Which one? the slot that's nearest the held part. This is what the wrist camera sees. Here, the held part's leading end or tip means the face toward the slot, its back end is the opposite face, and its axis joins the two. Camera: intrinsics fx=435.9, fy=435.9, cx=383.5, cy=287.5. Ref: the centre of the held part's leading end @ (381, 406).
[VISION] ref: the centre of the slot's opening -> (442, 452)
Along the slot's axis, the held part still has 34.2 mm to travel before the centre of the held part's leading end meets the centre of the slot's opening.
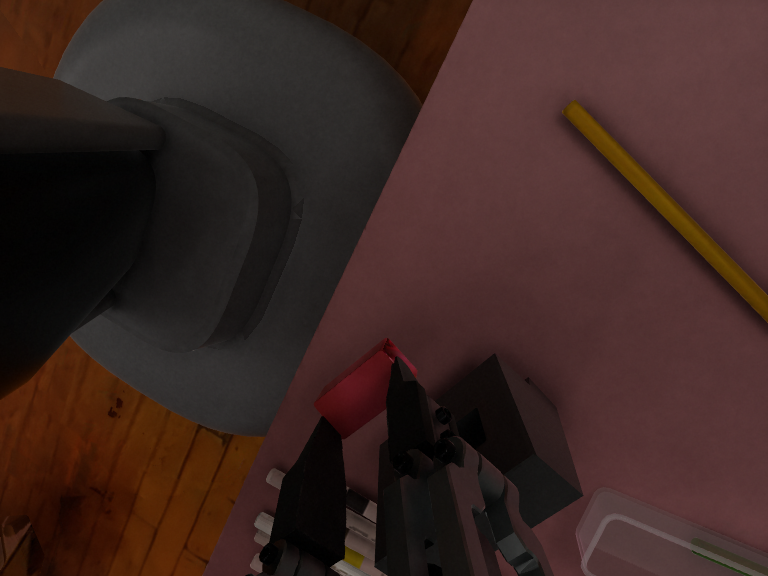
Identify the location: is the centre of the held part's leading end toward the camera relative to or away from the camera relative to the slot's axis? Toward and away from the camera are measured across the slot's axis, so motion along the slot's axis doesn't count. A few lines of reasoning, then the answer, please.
Leading end at (381, 406), slot at (442, 452)
Gap along the axis ≈ 34.2 mm
Pushed straight in, it lands at (438, 451)
Its miss has a component of 4.0 px away from the camera
Scale that way ≈ 1.33 px/mm
Offset = 4.0 / 1.33 = 3.0 mm
Final answer: Away
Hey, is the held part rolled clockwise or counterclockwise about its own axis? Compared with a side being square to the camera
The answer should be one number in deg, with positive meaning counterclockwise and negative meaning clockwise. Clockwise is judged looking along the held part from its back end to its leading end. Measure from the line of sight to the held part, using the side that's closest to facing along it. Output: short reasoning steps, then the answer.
Across its leading end, its midline runs from (347, 431) to (417, 379)
Square to the camera, that would run from (345, 440) to (415, 372)
So it's rolled about 27° clockwise
Final answer: -27
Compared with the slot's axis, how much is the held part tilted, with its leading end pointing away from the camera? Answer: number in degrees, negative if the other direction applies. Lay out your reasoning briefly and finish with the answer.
Leading end at (381, 406)
20 mm back along its center line: (349, 370)
If it were straight, that would be at (345, 377)
The difference has a component of 2.3 px away from the camera
At about 0.77 px/mm, that's 2.3 / 0.77 = 3.0 mm
Its back end leans asin(3.0 / 20) = 9° that way, so its leading end points toward the camera
Final answer: -9
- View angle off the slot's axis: 57°
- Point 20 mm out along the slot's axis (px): (409, 426)
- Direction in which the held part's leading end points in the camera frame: [0.66, 0.75, 0.07]
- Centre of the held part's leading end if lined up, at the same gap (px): (384, 406)
